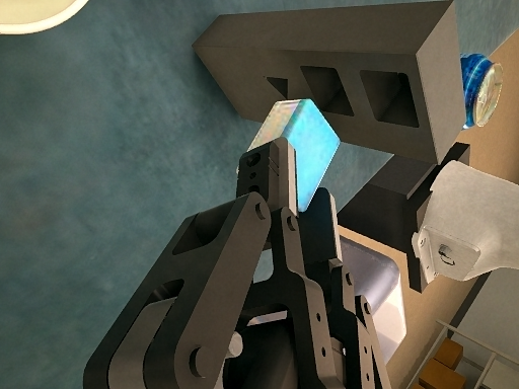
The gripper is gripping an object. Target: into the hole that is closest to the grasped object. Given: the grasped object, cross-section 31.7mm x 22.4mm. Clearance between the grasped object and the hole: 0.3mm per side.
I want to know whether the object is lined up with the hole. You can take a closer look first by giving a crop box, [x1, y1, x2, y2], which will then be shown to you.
[250, 50, 380, 180]
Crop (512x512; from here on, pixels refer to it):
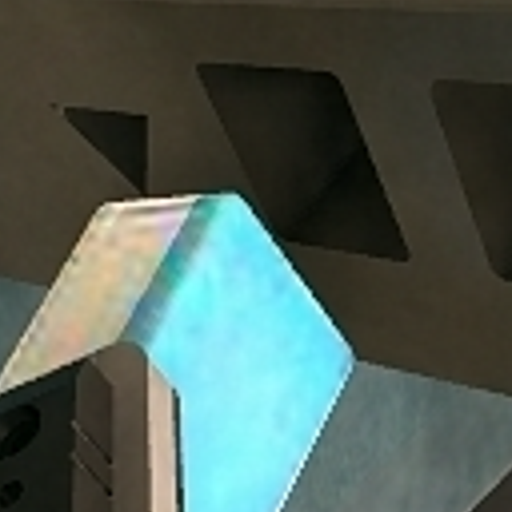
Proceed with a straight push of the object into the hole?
No. Swing the object's tail end 7.8° left and 2.7° away from the camera, pivoting on its leading end. Twist it 7.0° clockwise, as seen from its tail end. Move the object 1.5 mm left and 4.3 mm away from the camera. Then guide it straight in.
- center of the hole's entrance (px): [304, 164]
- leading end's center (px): [232, 277]
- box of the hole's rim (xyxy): [191, 61, 413, 264]
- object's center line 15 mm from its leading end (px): [180, 373]
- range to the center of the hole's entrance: 20.2 cm
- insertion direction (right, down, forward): [0.58, -0.77, 0.24]
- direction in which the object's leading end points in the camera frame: [0.46, -0.84, 0.28]
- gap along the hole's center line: 21.4 mm
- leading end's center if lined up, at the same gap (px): [213, 282]
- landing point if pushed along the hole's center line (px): [325, 156]
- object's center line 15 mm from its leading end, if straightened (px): [164, 366]
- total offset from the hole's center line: 4.5 mm
